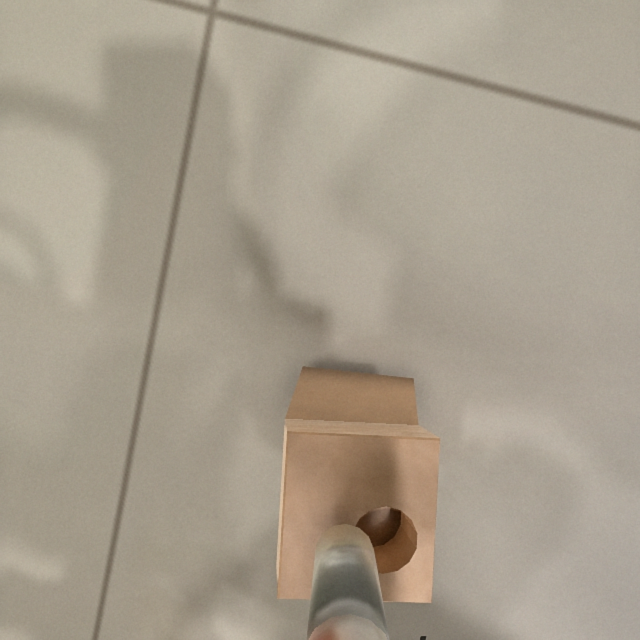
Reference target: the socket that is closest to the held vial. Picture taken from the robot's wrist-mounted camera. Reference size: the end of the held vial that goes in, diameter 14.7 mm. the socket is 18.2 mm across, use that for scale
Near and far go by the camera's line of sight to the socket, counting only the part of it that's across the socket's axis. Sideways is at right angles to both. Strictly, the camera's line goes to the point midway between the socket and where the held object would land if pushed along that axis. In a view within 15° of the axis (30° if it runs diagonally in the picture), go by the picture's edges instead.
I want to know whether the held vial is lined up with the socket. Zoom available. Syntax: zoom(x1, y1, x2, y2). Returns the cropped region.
zoom(210, 410, 440, 640)
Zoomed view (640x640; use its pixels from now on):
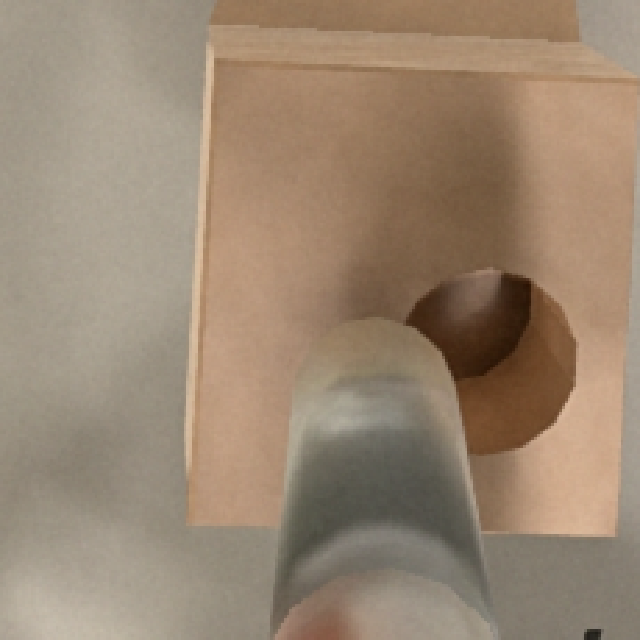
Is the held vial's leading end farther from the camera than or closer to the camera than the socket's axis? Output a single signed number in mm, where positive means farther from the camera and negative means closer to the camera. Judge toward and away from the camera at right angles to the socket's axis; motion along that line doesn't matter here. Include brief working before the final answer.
Leading end at [374, 396], socket at [486, 362]
Gap along the axis ≈ 13.7 mm
Pushed straight in, it lands at [358, 349]
Its miss has a component of 66.9 px closer to the camera
Scale that way ≈ 10.27 px/mm
Offset = 66.9 / 10.27 = 6.5 mm
Final answer: -6.5
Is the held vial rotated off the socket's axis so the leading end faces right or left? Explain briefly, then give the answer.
Leading end at [374, 396]
30 mm back along its center line: [378, 532]
If it were straight, that would be at [420, 532]
The difference has a component of 37.8 px left
At about 13.82 px/mm, that's 37.8 / 13.82 = 2.7 mm
Its back end leans asin(2.7 / 30) = 5° that way, so its leading end points right
Final answer: right
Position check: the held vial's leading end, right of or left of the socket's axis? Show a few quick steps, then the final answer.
Leading end at [374, 396], socket at [486, 362]
Gap along the axis ≈ 13.7 mm
Pushed straight in, it lands at [358, 349]
Its miss has a component of 111.6 px left
Scale that way ≈ 10.34 px/mm
Offset = 111.6 / 10.34 = 10.8 mm
Final answer: left
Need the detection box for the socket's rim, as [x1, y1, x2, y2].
[395, 268, 576, 456]
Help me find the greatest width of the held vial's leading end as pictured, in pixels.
166 px
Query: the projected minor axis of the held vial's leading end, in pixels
159 px
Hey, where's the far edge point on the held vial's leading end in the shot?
[407, 472]
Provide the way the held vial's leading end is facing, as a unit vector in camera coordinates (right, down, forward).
[0.03, 0.02, 1.00]
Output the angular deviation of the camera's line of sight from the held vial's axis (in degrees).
18 degrees
